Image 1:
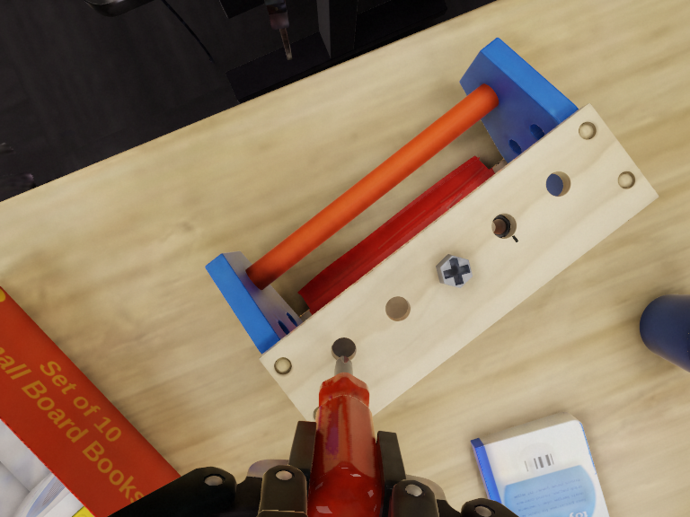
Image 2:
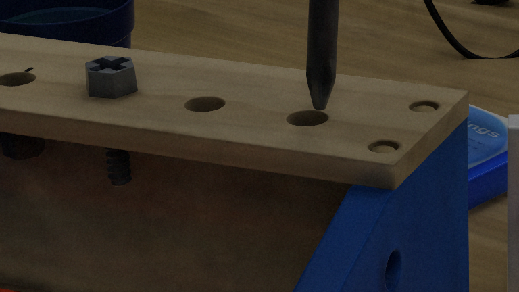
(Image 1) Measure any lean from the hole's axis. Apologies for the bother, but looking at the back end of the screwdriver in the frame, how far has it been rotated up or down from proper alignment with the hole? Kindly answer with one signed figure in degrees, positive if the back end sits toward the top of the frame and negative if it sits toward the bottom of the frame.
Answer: -5°
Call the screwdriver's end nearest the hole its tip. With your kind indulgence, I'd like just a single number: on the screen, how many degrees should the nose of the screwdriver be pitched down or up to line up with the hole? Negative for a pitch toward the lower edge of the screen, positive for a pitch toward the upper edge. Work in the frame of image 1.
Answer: -5°
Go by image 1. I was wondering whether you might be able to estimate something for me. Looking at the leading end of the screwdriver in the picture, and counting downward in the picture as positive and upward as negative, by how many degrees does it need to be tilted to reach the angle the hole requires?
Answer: +5°
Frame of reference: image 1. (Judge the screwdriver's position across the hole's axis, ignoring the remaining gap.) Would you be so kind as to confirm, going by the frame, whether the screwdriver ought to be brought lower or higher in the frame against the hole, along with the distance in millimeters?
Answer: Higher, 4.8 mm
